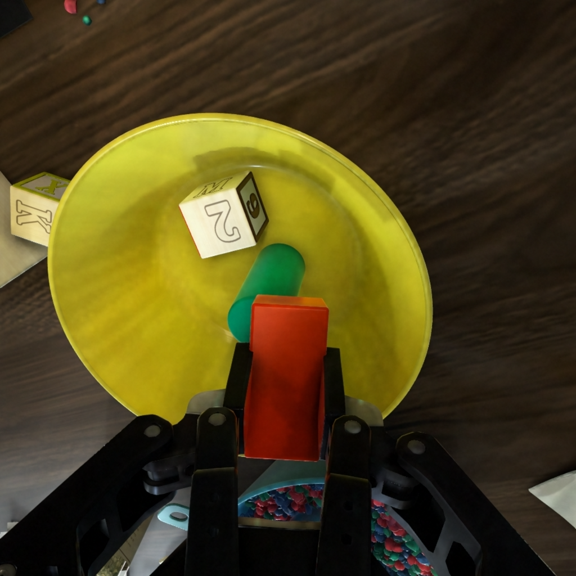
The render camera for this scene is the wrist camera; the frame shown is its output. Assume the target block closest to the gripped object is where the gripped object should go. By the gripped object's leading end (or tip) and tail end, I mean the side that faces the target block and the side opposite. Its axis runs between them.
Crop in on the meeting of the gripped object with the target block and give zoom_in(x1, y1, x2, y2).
zoom_in(190, 260, 420, 490)
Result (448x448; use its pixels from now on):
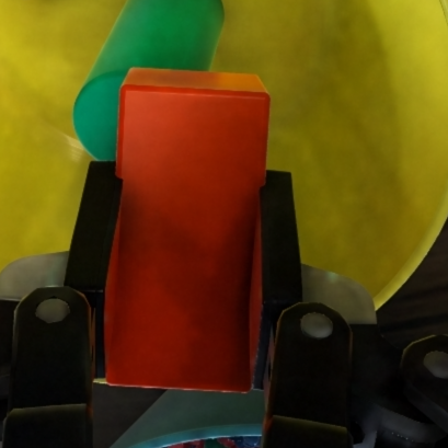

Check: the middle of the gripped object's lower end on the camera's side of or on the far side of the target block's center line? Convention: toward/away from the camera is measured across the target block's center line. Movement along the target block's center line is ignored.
Far side

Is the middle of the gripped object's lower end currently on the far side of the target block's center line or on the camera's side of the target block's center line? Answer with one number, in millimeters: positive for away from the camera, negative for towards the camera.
5

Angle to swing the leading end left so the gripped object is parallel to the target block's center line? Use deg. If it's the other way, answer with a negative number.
-2

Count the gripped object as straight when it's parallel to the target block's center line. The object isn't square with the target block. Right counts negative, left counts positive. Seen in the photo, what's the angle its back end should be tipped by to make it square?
2°

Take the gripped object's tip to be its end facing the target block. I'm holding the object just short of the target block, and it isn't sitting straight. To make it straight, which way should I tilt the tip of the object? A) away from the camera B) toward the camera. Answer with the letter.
B

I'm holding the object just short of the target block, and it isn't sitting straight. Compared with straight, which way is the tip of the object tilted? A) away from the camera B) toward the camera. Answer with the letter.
A
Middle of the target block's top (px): [130, 125]
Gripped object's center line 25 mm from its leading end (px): [185, 235]
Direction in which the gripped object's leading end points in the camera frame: [0.00, -0.10, 0.99]
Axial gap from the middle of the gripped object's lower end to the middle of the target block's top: 13 mm
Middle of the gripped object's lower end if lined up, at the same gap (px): [116, 157]
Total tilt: 25°
